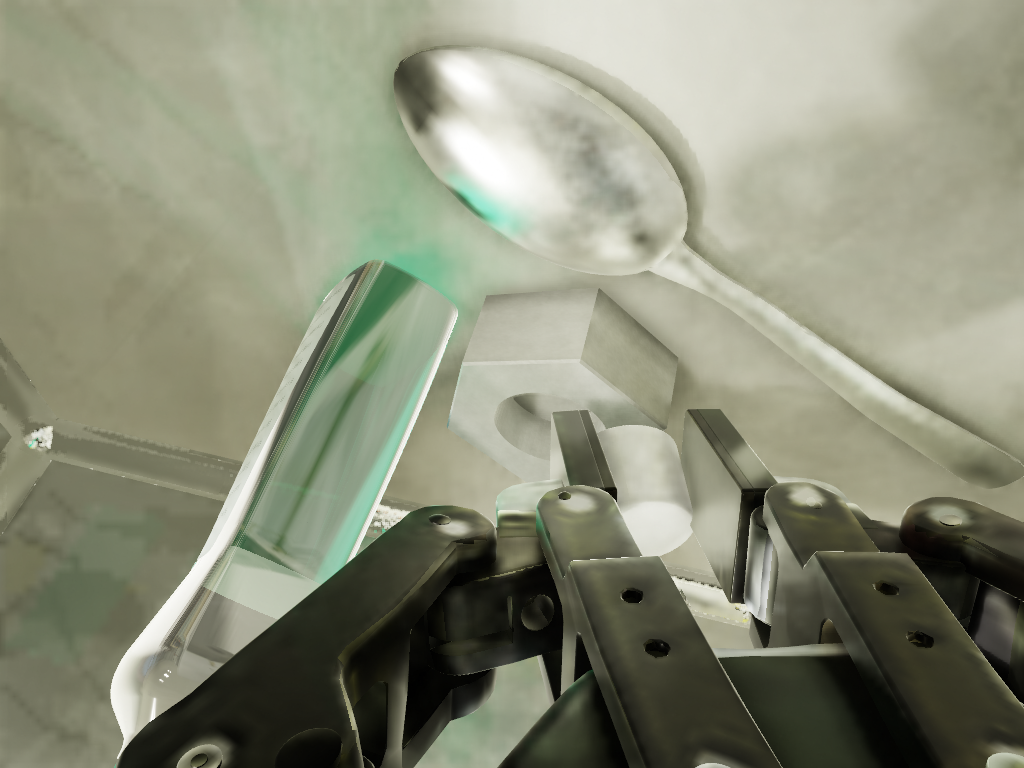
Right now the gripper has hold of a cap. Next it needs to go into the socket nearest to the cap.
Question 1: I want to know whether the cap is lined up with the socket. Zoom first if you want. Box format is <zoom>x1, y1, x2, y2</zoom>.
<zoom>350, 150, 880, 680</zoom>
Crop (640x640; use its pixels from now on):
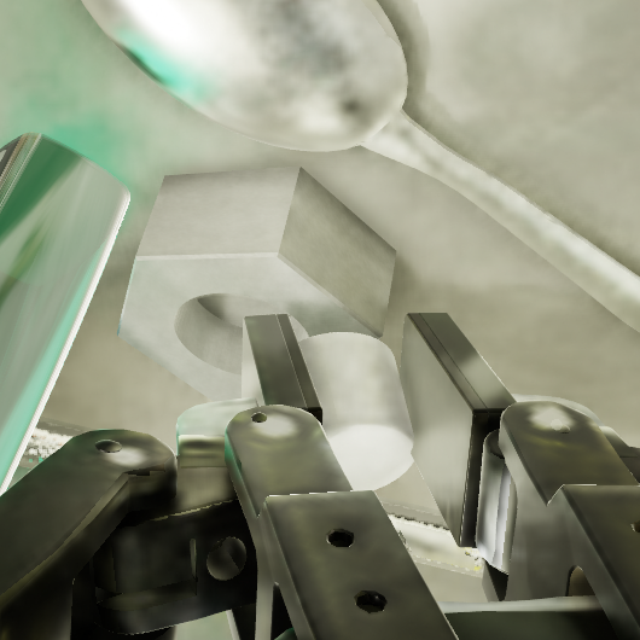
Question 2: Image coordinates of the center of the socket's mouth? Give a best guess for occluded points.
[241, 337]
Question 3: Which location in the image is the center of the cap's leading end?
[328, 373]
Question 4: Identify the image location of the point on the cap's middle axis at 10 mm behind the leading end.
[339, 421]
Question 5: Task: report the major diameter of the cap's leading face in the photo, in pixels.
135
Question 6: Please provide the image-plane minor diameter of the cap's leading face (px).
78
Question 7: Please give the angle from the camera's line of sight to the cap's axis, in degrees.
54.8
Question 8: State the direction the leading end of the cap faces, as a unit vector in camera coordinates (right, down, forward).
[-0.09, -0.74, 0.66]
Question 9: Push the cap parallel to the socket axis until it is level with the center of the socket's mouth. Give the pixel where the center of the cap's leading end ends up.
[334, 343]
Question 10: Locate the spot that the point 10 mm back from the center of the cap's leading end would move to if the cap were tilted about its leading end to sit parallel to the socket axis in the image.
[318, 422]
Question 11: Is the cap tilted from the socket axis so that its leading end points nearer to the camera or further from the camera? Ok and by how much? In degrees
5.7° further
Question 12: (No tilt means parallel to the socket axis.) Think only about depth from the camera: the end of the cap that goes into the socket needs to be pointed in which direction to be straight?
Toward the camera
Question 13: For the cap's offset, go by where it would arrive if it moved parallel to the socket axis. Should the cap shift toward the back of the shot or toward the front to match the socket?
Toward the back
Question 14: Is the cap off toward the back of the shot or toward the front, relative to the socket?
Toward the front
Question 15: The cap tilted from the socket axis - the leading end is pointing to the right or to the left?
Left
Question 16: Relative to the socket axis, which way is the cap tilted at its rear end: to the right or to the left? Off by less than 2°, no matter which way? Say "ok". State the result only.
Right
